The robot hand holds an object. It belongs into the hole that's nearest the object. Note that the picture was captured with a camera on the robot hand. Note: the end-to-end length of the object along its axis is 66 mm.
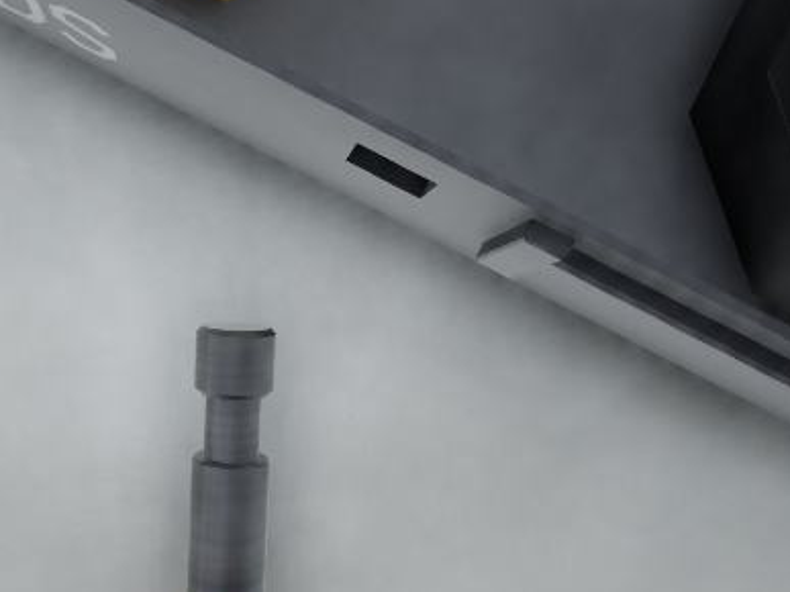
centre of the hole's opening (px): (389, 171)
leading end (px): (236, 326)
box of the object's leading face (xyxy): [196, 321, 276, 331]
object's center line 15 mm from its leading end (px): (230, 473)
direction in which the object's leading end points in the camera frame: [0.04, -0.99, -0.09]
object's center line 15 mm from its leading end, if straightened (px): (166, 461)
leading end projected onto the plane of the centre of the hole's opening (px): (339, 125)
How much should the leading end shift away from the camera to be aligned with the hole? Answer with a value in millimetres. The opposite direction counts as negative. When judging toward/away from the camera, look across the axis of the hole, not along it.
8.1
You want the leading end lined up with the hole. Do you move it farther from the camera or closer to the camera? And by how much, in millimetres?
8.1 mm farther
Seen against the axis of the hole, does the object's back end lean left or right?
right
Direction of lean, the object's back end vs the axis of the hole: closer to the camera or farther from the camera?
farther
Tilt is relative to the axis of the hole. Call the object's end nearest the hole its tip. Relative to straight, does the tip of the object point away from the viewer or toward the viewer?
toward
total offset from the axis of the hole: 10.6 mm
